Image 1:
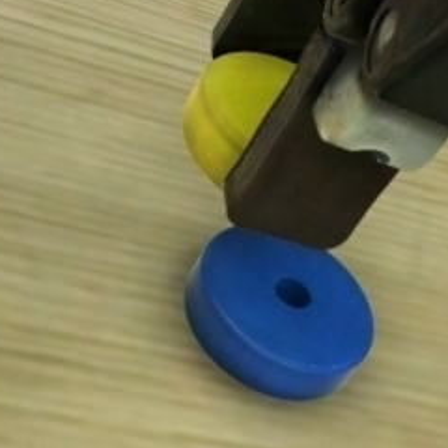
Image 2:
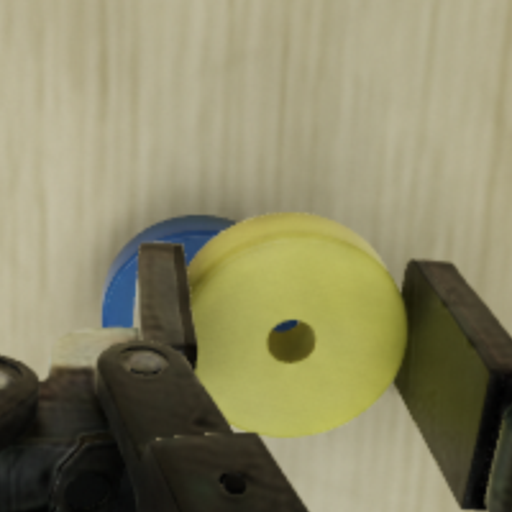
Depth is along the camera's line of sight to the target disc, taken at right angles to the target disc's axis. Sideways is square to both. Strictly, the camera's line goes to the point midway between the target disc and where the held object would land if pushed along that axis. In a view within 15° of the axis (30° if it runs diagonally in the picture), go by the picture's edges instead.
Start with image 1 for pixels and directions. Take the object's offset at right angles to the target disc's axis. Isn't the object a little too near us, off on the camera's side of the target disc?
No

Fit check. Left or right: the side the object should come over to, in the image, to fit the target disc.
Right

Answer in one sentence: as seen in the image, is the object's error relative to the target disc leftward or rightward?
Its error is leftward.
